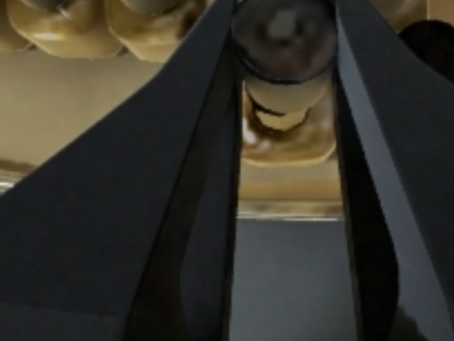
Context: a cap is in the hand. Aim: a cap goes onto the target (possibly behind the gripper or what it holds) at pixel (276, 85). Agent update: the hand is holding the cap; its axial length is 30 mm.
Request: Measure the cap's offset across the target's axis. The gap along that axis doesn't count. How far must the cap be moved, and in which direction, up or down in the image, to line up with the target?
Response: 2 mm down

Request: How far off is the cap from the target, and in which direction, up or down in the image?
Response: 2 mm up

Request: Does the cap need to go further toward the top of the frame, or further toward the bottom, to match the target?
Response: Further toward the bottom

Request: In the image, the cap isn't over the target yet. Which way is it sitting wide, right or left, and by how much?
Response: Right, 2 mm

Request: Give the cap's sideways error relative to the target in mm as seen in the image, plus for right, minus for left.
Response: +2 mm
